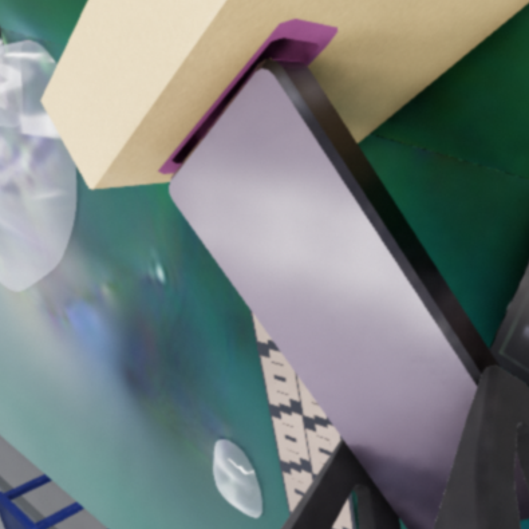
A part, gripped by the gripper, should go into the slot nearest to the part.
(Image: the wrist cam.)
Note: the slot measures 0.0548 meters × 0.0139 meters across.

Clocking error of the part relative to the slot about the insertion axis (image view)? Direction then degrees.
CW 4 deg
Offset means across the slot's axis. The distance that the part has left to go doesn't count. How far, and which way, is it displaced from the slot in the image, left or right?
5 mm left
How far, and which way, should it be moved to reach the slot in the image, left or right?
5 mm right
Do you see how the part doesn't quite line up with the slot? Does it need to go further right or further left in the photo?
It needs to go further right.
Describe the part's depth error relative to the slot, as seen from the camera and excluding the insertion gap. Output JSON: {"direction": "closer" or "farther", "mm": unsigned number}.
{"direction": "closer", "mm": 3}
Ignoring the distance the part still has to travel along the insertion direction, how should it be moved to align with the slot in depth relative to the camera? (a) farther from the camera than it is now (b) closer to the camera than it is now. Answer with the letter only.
a
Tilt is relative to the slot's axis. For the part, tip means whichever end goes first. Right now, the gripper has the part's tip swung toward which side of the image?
Left
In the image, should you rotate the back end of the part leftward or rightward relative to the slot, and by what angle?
Leftward, 7°
